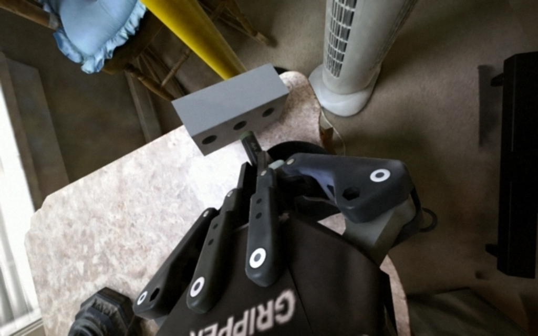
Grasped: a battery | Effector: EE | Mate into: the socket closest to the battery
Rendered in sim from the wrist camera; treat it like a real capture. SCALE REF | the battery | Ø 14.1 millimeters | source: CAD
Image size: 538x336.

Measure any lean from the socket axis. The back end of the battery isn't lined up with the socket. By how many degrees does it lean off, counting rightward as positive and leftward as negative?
-4.7°
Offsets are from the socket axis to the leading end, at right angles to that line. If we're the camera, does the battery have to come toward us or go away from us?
away from us
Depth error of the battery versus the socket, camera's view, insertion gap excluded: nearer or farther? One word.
nearer
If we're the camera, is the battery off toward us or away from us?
toward us
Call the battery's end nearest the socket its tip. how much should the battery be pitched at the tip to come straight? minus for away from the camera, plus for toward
+14.4°
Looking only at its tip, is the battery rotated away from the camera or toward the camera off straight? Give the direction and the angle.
Away from the camera, 14.4°
